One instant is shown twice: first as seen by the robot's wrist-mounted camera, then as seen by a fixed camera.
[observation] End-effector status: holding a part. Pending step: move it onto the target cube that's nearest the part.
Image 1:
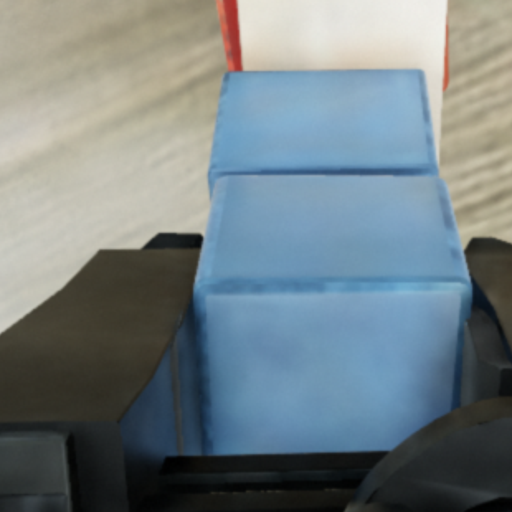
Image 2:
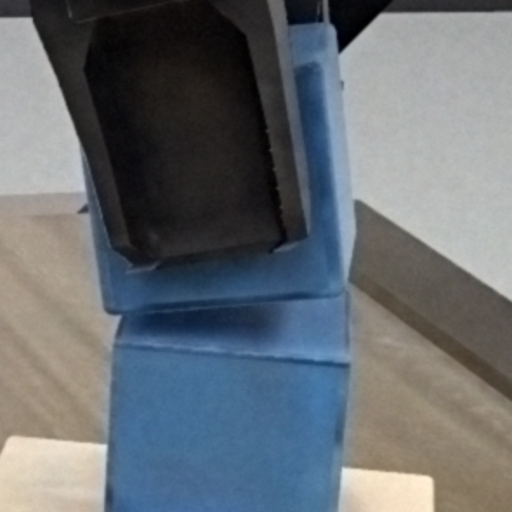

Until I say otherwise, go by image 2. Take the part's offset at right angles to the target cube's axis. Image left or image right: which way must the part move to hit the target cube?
Image right
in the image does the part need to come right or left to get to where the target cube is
right
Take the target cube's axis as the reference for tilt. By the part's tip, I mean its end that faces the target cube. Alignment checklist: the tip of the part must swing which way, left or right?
left
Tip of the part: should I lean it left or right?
Left.
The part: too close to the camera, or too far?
Too far
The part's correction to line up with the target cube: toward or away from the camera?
Toward
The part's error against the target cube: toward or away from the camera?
Away
